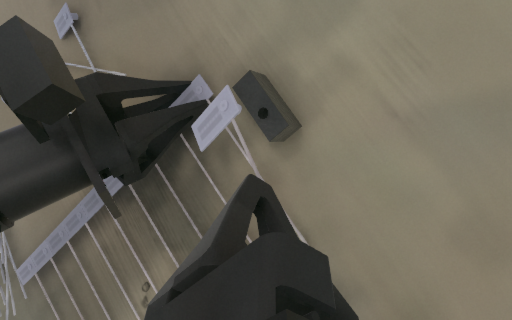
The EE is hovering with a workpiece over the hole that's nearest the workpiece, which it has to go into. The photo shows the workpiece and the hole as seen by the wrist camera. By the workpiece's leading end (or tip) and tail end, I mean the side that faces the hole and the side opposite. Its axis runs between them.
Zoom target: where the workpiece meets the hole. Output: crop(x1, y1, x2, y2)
crop(200, 70, 300, 170)
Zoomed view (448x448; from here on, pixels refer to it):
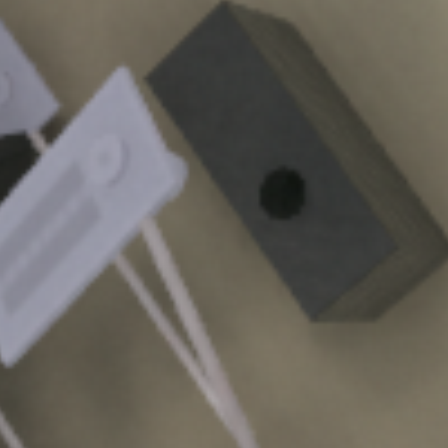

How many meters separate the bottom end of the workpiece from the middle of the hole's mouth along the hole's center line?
0.0332 m

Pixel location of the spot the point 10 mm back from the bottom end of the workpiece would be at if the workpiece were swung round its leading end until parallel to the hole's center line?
(130, 171)

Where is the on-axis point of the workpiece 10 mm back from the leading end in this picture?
(115, 161)

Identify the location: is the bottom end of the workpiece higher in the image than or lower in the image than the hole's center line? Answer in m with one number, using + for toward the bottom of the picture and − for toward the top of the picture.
-0.0003

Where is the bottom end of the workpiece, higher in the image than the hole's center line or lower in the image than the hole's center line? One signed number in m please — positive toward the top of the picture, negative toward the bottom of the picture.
0.0003

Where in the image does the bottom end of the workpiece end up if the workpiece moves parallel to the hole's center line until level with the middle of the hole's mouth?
(283, 191)

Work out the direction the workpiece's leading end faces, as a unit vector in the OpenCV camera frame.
[0.67, 0.09, 0.73]

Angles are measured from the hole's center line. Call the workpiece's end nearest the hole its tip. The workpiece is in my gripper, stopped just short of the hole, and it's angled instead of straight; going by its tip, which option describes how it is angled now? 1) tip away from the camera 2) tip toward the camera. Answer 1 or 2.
2

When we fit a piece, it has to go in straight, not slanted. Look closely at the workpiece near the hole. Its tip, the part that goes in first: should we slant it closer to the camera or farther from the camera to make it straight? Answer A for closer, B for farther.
B

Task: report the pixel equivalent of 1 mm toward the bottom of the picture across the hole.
6.6

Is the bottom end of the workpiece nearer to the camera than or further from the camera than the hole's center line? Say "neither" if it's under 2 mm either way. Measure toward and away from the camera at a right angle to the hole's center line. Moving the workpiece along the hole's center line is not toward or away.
neither

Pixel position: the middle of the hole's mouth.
(282, 193)

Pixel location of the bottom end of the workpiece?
(170, 177)
